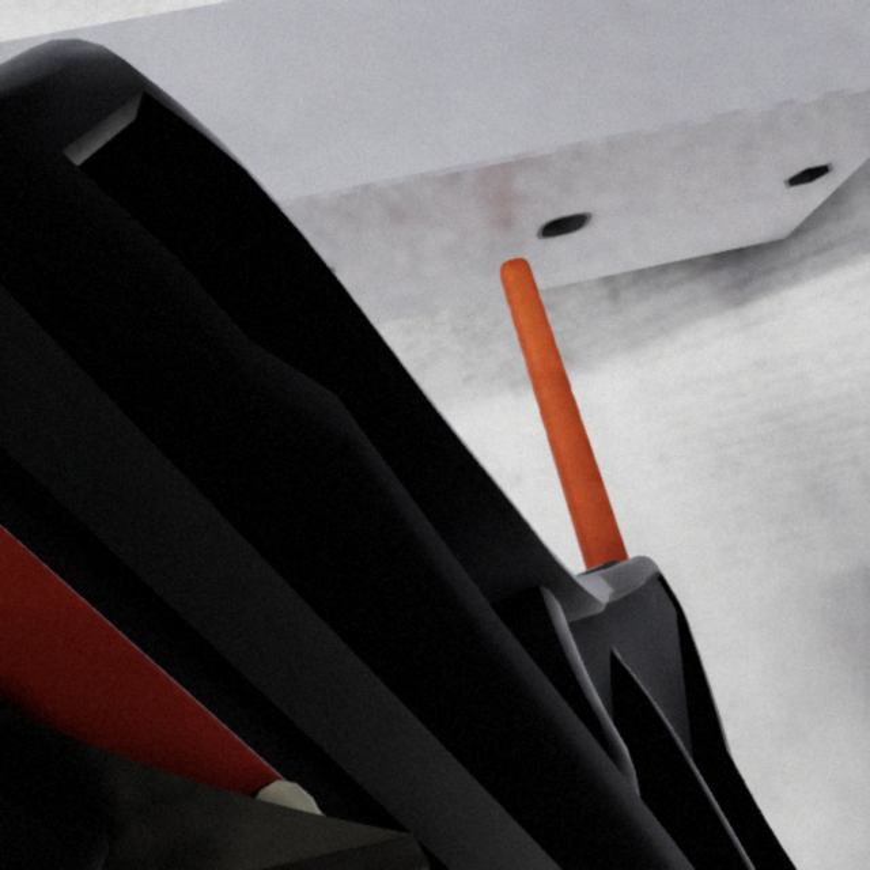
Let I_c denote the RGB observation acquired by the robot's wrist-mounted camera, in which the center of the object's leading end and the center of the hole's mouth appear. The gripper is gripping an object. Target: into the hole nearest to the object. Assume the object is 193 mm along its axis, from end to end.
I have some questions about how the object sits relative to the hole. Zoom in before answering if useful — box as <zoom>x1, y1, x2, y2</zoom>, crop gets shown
<zoom>360, 180, 660, 480</zoom>
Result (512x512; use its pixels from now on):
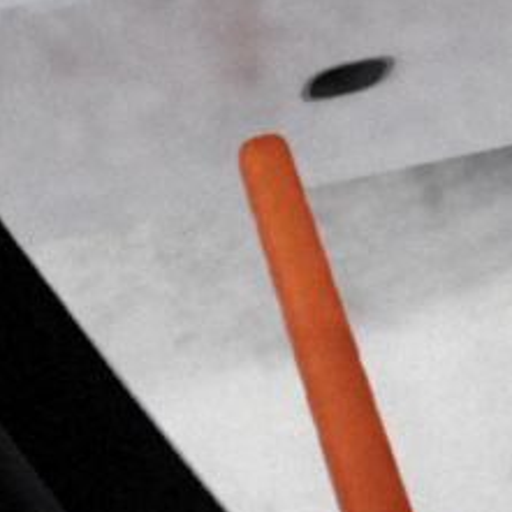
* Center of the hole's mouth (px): [347, 79]
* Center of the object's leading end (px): [259, 143]
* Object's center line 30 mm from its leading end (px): [355, 446]
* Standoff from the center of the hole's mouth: 4 mm
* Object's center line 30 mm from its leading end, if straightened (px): [340, 458]
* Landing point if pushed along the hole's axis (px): [247, 99]
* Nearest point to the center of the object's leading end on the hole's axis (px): [359, 123]

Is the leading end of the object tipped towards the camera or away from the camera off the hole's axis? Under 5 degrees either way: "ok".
Away

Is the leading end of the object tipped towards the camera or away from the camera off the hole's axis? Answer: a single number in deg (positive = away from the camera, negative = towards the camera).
7

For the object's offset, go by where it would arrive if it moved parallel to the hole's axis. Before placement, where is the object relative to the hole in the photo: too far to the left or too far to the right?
It's too far to the left.

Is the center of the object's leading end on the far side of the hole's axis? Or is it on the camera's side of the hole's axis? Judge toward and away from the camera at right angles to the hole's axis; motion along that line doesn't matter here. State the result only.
Camera's side

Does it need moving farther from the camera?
Yes.

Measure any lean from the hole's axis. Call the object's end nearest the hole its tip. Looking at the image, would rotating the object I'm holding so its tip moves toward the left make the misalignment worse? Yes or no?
Yes
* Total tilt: 7 degrees
